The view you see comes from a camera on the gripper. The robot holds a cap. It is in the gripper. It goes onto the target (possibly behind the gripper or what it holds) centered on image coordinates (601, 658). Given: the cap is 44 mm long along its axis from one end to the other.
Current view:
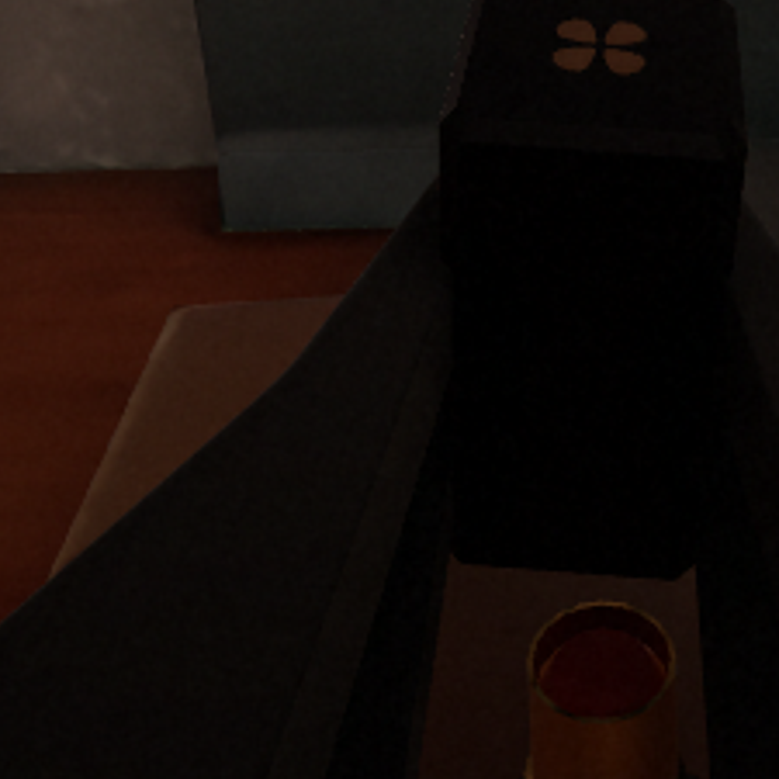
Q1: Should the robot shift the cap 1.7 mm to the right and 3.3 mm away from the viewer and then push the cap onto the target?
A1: Not yet. That move goes the wrong way. Swing the cap's upper end 4° to the left and 15° away from the viewer, pivoting on its leading end. Shift the cap 1.7 mm to the right and 3.3 mm toward the viewer. Then push it straight on.
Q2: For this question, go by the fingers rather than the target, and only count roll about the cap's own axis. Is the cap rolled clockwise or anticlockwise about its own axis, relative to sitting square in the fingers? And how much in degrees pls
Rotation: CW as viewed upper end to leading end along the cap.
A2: clockwise, 2°
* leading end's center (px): [576, 461]
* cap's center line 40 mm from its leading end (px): [597, 89]
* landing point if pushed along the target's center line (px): [581, 629]
